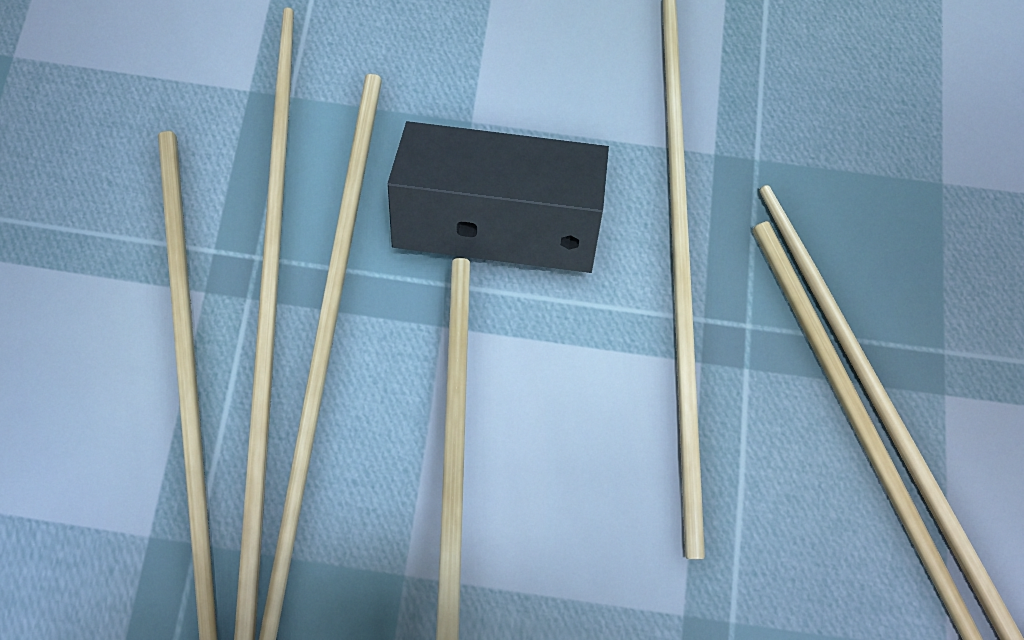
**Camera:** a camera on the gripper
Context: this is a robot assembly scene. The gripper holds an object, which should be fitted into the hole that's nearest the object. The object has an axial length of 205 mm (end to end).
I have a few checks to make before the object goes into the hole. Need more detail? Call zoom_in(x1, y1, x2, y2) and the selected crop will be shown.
zoom_in(400, 200, 540, 340)
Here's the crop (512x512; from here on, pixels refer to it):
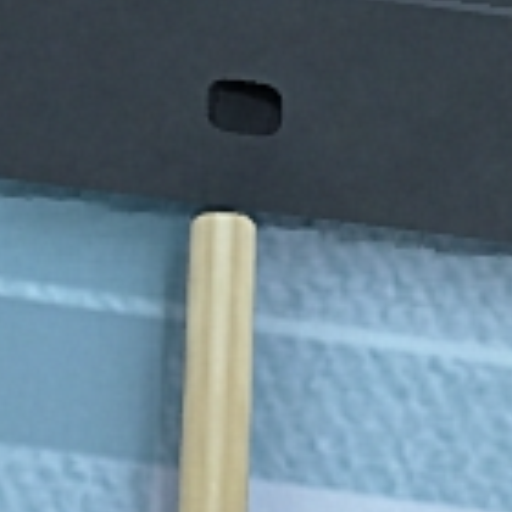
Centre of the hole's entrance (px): [244, 107]
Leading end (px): [223, 231]
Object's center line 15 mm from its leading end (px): [217, 377]
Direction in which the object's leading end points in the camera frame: [-0.01, -0.77, 0.63]
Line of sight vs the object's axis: 47°
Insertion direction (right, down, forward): [0.12, -0.77, 0.63]
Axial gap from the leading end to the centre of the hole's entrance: 7.6 mm
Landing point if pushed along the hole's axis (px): [238, 162]
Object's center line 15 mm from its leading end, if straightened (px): [192, 376]
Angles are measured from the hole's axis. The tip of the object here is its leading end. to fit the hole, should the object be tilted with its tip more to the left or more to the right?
right
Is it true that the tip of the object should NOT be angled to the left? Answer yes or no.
yes
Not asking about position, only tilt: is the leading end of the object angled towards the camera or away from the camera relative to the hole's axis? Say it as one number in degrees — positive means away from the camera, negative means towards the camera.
1
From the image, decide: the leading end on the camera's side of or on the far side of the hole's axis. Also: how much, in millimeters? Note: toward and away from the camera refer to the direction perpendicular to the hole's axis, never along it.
6.3 mm to the far side
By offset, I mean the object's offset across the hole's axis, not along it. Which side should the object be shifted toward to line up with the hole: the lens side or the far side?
the lens side
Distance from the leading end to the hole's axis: 6.3 mm
